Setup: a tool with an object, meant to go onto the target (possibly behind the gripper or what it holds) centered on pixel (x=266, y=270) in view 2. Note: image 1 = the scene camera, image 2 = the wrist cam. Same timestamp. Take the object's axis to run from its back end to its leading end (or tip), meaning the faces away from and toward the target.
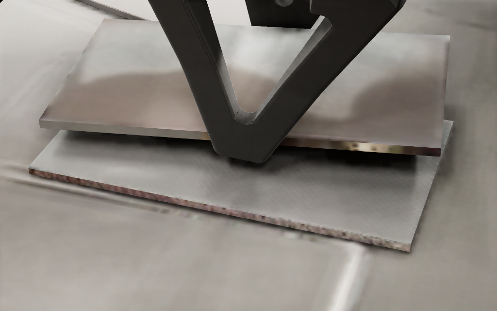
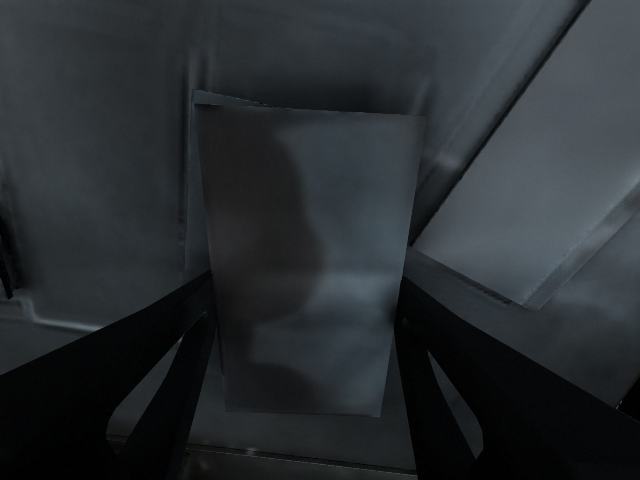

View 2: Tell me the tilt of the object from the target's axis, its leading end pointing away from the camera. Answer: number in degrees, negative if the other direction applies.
1

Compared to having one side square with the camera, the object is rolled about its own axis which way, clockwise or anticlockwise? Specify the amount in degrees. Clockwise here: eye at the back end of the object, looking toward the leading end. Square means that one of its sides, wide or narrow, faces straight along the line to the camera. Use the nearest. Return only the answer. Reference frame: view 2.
Anticlockwise, 2°

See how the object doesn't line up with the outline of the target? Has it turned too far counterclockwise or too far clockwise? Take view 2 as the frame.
counterclockwise
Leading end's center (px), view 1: x=254, y=83
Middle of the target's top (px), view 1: x=245, y=143
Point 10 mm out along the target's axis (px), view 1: x=244, y=115
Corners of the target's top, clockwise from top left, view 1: x=116, y=64, x=455, y=120, x=411, y=246, x=26, y=167
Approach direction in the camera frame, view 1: [0.03, 0.81, 0.59]
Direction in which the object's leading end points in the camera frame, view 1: [0.04, 0.81, 0.58]
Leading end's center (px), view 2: x=307, y=289
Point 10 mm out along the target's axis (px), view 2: x=261, y=284
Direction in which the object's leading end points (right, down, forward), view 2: [0.00, -0.40, 0.92]
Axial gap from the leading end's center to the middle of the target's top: 11.3 mm
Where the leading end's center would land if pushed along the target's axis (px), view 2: x=308, y=272
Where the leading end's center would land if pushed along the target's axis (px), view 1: x=255, y=114

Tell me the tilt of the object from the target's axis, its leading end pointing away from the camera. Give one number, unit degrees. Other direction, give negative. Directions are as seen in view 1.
0

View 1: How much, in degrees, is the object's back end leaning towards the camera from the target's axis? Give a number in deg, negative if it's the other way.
0
